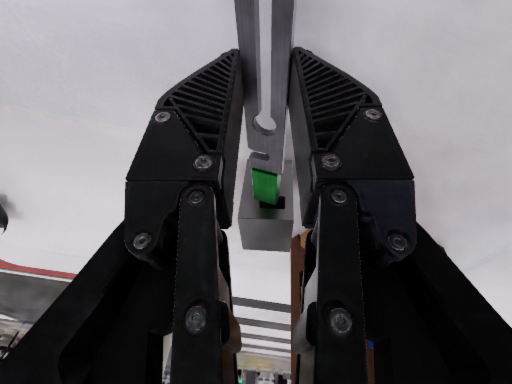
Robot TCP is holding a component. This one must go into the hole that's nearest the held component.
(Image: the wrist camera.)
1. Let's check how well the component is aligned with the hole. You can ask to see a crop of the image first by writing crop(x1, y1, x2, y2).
crop(190, 130, 310, 250)
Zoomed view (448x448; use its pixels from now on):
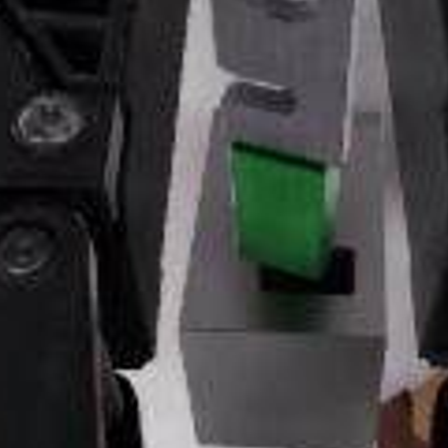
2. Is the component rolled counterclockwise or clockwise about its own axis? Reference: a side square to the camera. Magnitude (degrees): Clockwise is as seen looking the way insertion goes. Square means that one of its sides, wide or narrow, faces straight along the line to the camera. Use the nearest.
Clockwise, 20°
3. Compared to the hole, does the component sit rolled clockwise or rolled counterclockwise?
Clockwise
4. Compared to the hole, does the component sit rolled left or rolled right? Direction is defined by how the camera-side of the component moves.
Left
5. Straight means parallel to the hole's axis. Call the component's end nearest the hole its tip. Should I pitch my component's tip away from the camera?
No.
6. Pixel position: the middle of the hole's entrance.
(305, 269)
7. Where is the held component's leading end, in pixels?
(286, 251)
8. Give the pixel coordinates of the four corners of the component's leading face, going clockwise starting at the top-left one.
(253, 221), (335, 244), (319, 283), (236, 258)
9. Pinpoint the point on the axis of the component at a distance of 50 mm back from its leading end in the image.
(284, 81)
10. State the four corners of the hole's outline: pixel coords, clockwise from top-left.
(258, 244), (355, 248), (355, 295), (253, 291)
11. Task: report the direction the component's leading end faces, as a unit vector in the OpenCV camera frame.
[0.04, 0.57, 0.82]
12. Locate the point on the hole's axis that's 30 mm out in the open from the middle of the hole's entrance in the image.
(306, 166)
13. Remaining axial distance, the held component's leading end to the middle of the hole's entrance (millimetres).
3.8 mm
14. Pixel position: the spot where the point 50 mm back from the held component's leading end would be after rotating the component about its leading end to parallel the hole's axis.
(282, 57)
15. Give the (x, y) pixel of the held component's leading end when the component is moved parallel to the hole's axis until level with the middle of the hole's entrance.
(286, 263)
